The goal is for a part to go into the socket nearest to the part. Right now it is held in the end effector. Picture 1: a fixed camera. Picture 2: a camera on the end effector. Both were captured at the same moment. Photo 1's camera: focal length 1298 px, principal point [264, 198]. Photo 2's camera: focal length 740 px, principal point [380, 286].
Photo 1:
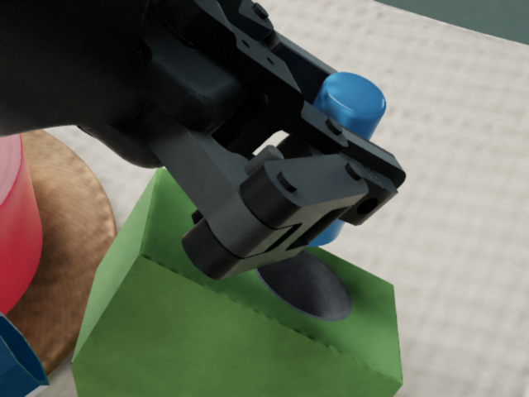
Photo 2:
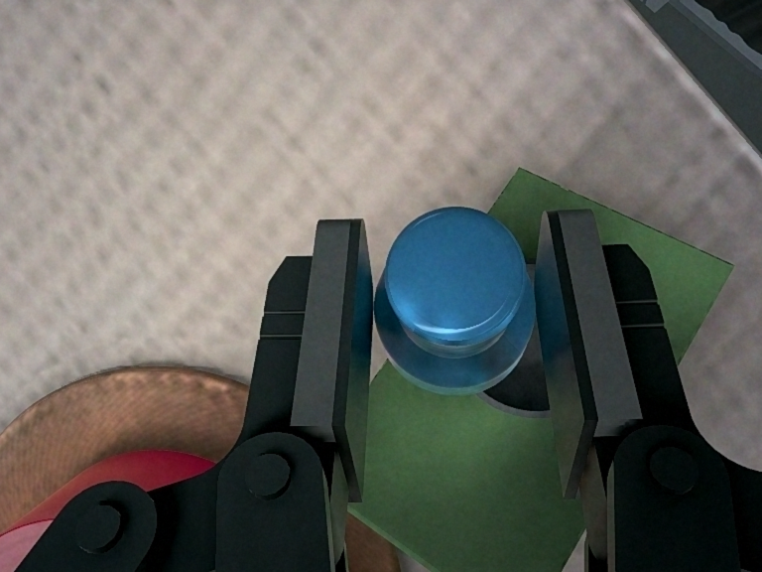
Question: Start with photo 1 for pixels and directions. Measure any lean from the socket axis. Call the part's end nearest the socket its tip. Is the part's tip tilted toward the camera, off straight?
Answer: No.

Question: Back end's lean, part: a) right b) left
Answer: b

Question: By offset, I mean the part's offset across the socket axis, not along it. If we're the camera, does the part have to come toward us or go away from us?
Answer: toward us

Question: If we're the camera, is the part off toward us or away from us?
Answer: away from us

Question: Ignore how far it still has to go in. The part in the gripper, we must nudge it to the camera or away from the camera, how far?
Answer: To the camera, 9 mm.

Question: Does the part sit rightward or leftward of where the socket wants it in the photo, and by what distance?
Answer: Leftward, 13 mm

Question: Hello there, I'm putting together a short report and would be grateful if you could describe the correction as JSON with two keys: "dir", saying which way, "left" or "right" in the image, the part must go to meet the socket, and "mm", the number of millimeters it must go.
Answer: {"dir": "right", "mm": 13}
